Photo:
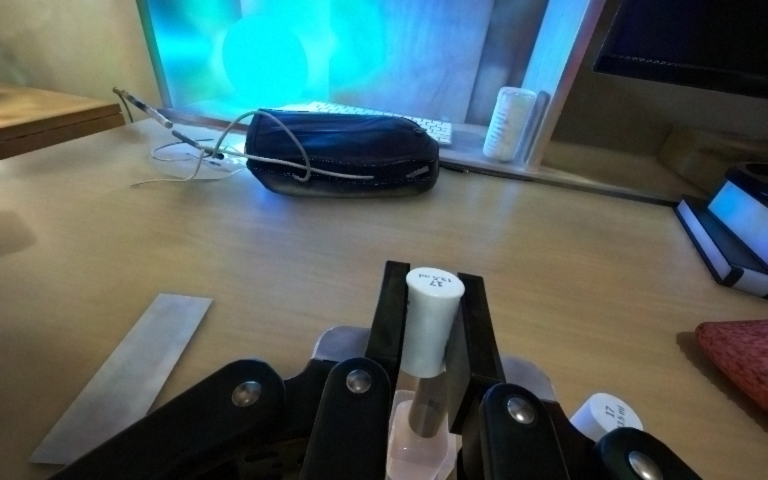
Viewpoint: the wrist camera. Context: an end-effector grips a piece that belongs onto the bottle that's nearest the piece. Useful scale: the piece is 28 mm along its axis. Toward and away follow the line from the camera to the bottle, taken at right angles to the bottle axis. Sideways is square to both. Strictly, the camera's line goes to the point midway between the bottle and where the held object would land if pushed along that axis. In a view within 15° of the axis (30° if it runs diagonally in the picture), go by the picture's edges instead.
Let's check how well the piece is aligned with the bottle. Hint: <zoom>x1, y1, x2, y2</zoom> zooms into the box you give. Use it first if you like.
<zoom>320, 260, 540, 480</zoom>
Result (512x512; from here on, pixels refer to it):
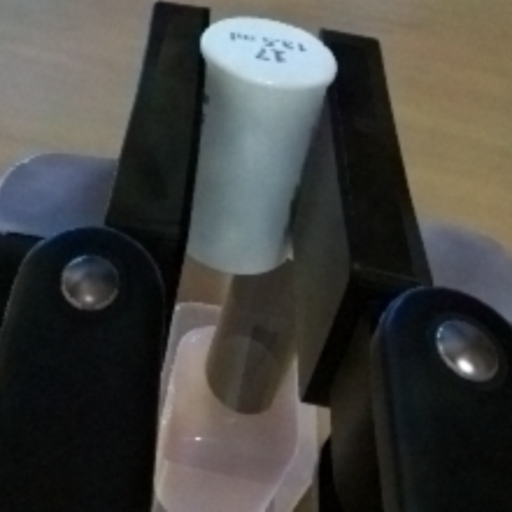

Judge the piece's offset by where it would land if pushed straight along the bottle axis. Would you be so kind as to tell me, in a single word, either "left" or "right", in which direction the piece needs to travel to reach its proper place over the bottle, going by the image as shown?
right

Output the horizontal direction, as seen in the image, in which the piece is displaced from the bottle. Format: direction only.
left

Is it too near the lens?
Yes

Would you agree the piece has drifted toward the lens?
Yes

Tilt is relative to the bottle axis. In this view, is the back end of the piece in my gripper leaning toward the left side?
Yes

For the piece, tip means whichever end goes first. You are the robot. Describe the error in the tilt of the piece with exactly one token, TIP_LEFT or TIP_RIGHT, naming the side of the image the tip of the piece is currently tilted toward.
TIP_RIGHT

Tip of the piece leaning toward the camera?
Yes

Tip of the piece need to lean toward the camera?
No
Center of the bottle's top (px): [274, 290]
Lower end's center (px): [229, 226]
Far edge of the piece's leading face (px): [245, 189]
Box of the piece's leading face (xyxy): [166, 183, 293, 276]
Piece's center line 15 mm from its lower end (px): [250, 133]
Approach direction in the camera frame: [-0.12, 0.82, 0.56]
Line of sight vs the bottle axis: 35°
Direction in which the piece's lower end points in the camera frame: [-0.14, 0.92, 0.36]
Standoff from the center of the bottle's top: 18 mm
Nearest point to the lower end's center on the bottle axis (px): [301, 216]
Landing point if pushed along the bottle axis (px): [208, 301]
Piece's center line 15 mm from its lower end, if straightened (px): [251, 151]
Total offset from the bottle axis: 11 mm
